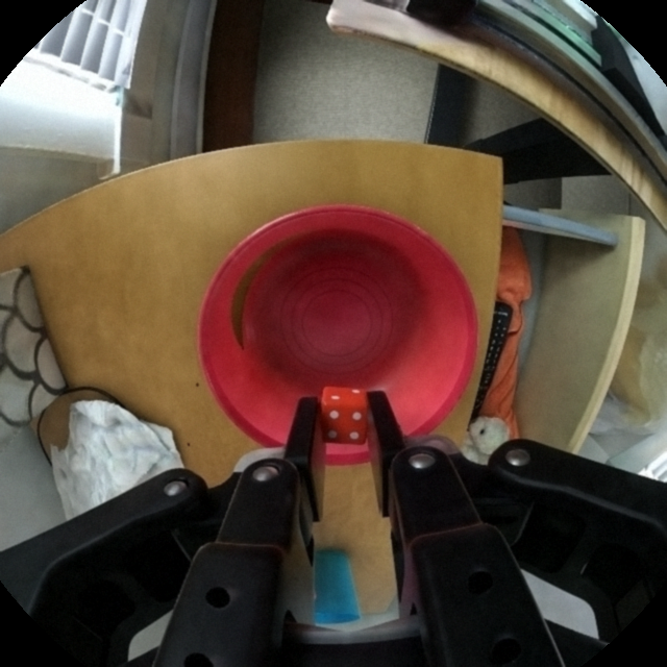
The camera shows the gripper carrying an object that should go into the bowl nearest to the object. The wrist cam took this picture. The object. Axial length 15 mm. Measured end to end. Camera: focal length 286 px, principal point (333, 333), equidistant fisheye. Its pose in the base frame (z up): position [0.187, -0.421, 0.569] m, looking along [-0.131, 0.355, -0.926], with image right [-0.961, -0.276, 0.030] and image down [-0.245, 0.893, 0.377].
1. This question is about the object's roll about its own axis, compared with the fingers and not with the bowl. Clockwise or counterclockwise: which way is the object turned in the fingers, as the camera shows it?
clockwise
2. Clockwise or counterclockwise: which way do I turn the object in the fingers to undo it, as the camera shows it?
counterclockwise
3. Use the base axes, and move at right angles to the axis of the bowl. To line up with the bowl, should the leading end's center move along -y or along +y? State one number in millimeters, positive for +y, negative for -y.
-8.1
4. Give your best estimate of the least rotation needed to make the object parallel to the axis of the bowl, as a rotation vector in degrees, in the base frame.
[-12, -6, 0]
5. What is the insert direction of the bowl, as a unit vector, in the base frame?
[0.00, 0.00, -1.00]
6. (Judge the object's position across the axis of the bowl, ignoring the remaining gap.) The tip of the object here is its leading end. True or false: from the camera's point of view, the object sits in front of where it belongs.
False
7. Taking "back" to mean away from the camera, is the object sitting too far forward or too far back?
too far back
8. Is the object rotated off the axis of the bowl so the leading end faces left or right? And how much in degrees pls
1° right
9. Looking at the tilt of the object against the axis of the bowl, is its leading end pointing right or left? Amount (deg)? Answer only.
1° right
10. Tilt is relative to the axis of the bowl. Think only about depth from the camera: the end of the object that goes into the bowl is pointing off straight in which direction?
Away from the camera
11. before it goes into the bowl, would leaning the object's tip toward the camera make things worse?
no
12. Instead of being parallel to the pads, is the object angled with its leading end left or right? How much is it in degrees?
0°
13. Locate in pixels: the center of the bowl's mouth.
(342, 362)
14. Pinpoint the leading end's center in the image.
(343, 406)
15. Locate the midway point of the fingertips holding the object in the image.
(344, 420)
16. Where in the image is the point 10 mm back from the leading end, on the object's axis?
(344, 418)
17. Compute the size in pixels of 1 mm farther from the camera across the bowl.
2.2
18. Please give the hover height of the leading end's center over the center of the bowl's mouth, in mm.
18.0
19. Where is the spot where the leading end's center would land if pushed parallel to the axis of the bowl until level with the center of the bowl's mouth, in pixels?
(340, 380)
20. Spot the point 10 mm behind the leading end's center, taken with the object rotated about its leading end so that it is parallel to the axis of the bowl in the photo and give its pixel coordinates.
(345, 423)
